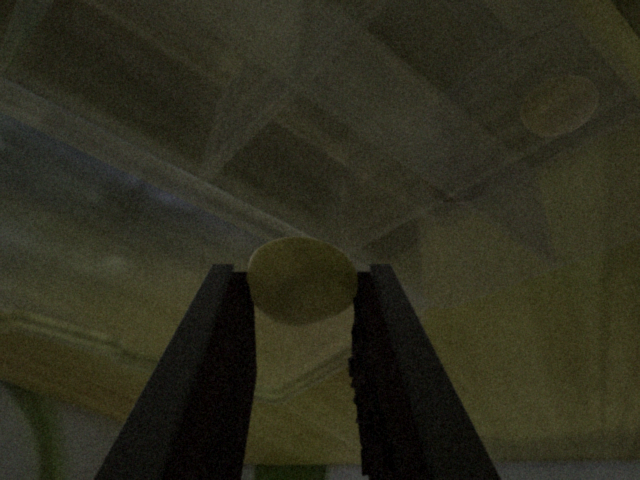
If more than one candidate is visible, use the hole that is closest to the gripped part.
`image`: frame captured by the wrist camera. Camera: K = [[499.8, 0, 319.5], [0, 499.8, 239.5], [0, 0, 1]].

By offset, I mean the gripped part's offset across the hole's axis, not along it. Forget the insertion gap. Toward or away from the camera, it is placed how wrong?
Too much toward the camera

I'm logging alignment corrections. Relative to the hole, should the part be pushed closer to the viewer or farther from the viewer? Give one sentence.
It should be pushed farther from the viewer.

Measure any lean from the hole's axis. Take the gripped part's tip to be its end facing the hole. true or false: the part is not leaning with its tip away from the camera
false

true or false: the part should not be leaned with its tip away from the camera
true

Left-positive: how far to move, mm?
-3 mm

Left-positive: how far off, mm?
3 mm
